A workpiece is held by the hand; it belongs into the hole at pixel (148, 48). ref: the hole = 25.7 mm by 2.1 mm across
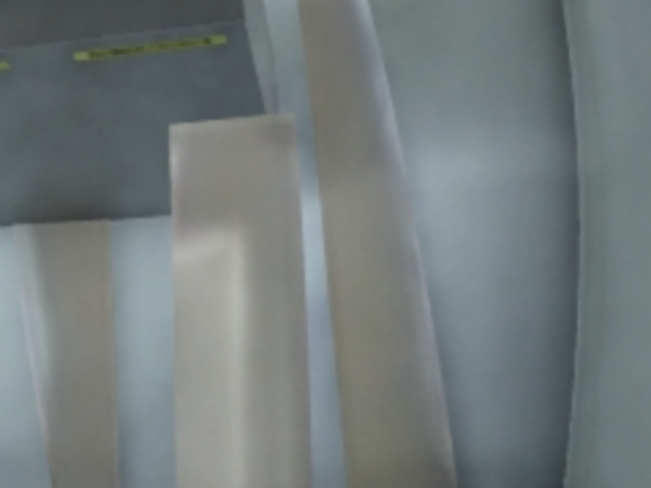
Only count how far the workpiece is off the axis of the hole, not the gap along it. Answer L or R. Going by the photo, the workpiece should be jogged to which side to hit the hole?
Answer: L

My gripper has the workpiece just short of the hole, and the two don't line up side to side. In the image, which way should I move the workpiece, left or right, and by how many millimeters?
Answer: Left, 16.4 mm

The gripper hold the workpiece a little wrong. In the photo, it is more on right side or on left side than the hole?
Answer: Right side

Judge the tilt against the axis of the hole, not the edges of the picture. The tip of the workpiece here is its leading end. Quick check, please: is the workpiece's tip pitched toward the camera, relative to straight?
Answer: Yes

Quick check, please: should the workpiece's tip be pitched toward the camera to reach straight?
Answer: No

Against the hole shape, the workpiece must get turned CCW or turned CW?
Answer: CCW

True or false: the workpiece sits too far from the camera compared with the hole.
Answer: True
